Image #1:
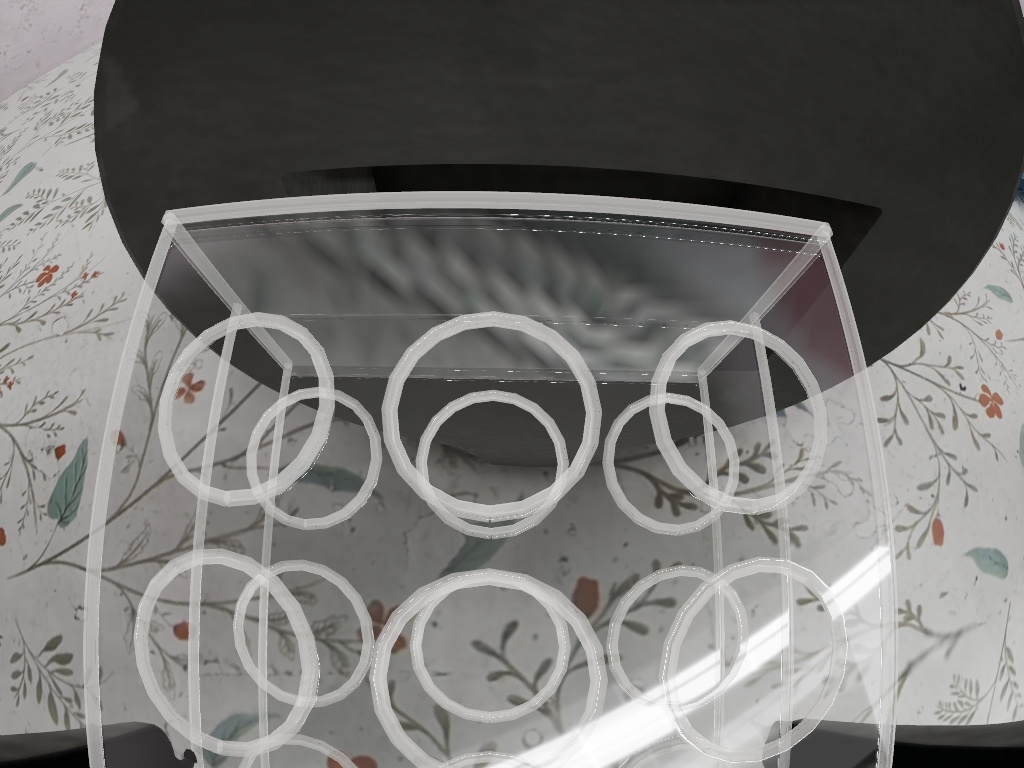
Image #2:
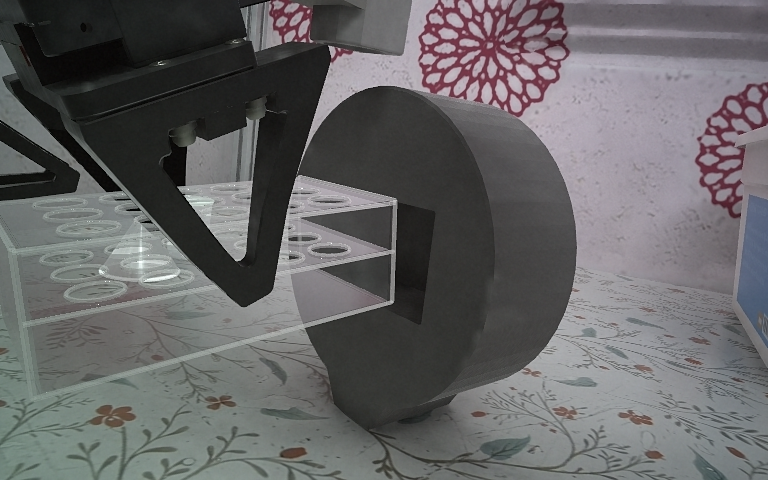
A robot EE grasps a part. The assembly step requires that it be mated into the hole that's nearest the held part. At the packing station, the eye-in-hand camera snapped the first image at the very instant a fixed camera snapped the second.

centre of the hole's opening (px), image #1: (587, 291)
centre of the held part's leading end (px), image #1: (495, 300)
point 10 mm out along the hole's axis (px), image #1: (592, 350)
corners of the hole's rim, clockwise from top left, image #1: (279, 173), (885, 209), (757, 371), (358, 366)
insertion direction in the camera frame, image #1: [0.00, -0.89, 0.45]
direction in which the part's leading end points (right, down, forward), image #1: [0.01, -0.94, 0.35]
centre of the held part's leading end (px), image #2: (343, 233)
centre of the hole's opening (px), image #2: (368, 248)
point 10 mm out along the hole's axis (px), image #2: (350, 248)
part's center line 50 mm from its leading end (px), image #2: (241, 250)
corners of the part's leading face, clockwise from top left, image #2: (299, 174), (398, 198), (394, 304), (300, 260)
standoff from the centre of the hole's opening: 5 mm
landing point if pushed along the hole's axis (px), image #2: (351, 233)
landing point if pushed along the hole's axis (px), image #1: (495, 273)
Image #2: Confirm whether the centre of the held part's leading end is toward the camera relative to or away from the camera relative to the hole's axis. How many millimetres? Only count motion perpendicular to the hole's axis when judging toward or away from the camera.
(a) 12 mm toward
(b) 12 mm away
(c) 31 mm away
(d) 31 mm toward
b
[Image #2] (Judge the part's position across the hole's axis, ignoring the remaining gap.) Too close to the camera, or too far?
Too far.
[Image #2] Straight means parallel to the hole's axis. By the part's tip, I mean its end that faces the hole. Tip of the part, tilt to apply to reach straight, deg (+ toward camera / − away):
-2°
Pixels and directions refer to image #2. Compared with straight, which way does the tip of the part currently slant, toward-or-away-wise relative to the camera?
Toward the camera
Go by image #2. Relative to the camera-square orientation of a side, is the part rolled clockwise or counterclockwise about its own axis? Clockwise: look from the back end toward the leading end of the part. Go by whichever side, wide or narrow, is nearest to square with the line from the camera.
clockwise
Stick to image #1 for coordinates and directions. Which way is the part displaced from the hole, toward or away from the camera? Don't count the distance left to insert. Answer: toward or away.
toward
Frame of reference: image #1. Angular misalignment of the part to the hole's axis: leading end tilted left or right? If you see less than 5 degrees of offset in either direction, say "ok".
ok
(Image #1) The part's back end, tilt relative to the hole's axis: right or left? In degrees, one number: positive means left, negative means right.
+1
